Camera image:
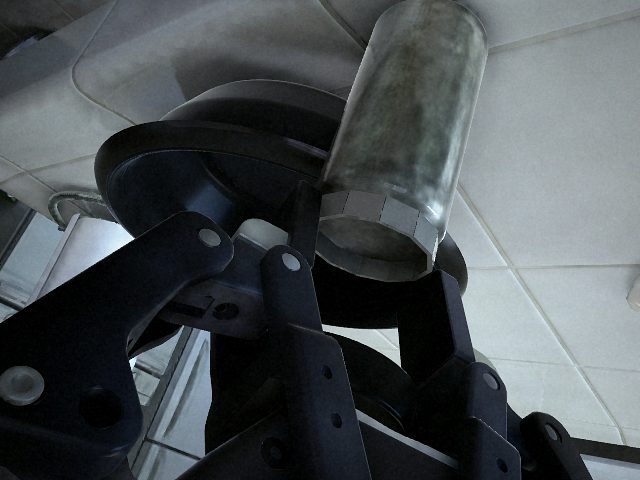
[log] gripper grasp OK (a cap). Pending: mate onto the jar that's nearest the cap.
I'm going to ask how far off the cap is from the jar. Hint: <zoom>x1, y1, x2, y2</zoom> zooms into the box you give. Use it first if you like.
<zoom>160, 100, 540, 480</zoom>
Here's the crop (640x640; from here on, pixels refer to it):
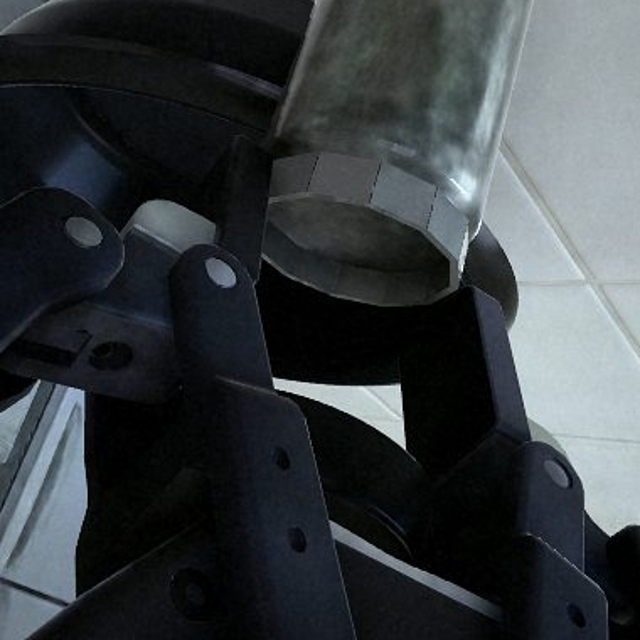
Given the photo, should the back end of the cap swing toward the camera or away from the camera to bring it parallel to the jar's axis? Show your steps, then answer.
If it were straight, the cap would be seen about 77° from end-on
It's seen about 65° from end-on
Its back end leans 77 - 65 = 12° toward the camera, so its leading end points away from the camera
=> Away
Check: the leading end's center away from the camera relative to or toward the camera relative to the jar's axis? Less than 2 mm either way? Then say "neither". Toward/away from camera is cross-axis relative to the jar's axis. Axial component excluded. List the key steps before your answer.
Leading end at (287,465), jar at (348,254)
Gap along the axis ≈ 38.2 mm
Pushed straight on, it lands at (351,247)
Its miss has a component of 7.9 px toward the camera
Scale that way ≈ 2.59 px/mm
Offset = 7.9 / 2.59 = 3.1 mm
=> Toward
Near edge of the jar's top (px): (364,201)
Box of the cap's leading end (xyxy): [149, 381, 434, 535]
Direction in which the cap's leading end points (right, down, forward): [0.29, -0.74, 0.60]
